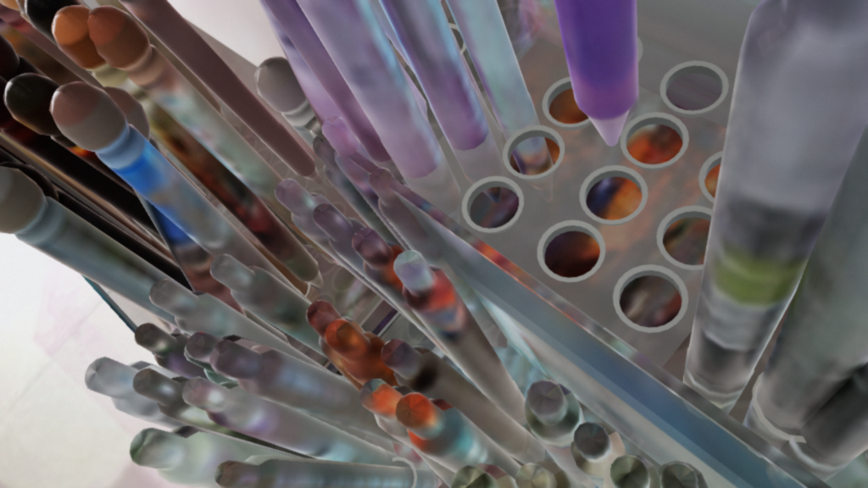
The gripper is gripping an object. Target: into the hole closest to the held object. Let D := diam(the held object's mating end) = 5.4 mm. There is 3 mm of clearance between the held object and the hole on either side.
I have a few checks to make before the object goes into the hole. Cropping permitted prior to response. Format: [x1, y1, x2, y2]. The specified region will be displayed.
[430, 0, 710, 280]
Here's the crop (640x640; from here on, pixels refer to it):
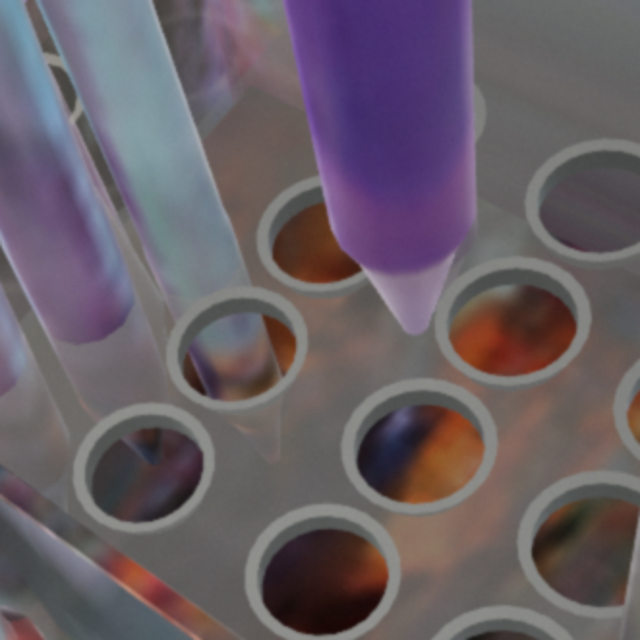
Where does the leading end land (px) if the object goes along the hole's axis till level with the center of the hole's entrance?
(428, 431)
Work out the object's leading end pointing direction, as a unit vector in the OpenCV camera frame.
[0.28, 0.42, 0.86]
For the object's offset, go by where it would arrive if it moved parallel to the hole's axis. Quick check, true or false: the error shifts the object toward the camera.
False
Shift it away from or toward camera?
Toward
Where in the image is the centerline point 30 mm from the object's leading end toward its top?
(387, 78)
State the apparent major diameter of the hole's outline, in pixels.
132 px
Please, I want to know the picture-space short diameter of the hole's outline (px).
112 px
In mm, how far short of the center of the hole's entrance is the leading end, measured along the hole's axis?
17 mm
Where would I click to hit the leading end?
(416, 331)
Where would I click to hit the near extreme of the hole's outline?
(425, 502)
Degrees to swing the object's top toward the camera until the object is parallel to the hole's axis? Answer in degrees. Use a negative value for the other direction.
1.1
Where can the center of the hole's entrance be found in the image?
(418, 444)
